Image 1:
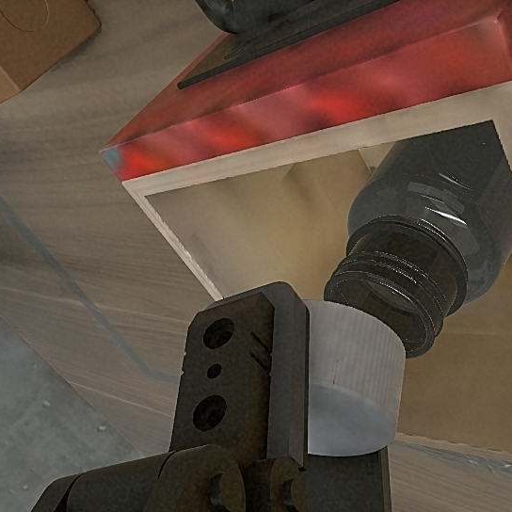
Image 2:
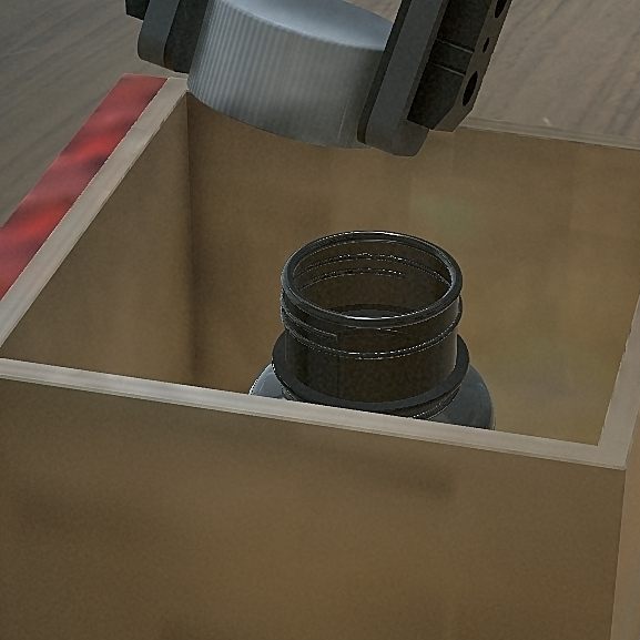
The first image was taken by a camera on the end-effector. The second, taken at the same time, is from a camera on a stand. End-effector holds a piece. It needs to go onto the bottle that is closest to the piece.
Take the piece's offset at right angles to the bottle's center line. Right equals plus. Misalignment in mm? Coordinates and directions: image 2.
-15.1 mm
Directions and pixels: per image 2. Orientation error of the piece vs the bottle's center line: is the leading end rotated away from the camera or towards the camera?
Towards
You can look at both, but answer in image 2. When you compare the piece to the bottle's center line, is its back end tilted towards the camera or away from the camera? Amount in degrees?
12° away
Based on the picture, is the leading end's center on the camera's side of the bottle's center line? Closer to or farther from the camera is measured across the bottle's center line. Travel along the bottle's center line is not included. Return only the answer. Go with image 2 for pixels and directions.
No
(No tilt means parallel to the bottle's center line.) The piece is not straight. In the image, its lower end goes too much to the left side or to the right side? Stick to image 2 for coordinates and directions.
left
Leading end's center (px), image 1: [322, 347]
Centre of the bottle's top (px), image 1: [375, 320]
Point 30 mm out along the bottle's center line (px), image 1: [321, 408]
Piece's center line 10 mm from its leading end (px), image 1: [314, 387]
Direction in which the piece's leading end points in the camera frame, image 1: [0.18, -0.86, 0.48]
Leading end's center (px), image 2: [287, 111]
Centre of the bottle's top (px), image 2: [372, 272]
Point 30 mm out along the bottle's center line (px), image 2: [375, 123]
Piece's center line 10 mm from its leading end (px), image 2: [302, 57]
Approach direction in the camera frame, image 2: [-0.06, 0.84, 0.54]
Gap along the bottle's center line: 25.5 mm
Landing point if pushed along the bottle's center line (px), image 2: [288, 235]
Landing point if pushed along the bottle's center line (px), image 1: [373, 268]
